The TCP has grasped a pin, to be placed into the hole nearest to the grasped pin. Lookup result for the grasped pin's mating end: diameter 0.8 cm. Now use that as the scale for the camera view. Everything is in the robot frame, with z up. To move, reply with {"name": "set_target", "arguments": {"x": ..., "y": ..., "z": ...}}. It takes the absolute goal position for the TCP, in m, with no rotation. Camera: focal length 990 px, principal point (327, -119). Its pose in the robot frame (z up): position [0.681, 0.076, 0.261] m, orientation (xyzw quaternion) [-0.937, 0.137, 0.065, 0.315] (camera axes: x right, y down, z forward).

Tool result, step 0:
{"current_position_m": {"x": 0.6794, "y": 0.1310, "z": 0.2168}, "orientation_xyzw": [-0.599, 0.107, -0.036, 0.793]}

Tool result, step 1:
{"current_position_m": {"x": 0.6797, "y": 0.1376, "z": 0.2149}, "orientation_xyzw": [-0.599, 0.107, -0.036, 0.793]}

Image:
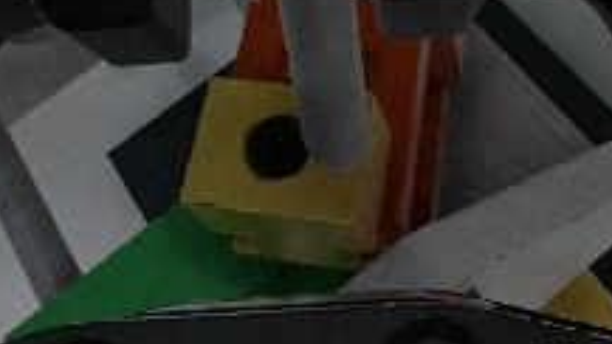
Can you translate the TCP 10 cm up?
{"name": "set_target", "arguments": {"x": 0.6797, "y": 0.1376, "z": 0.3149}}
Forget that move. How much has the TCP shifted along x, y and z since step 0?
{"x": 0.0003, "y": 0.0066, "z": -0.0019}
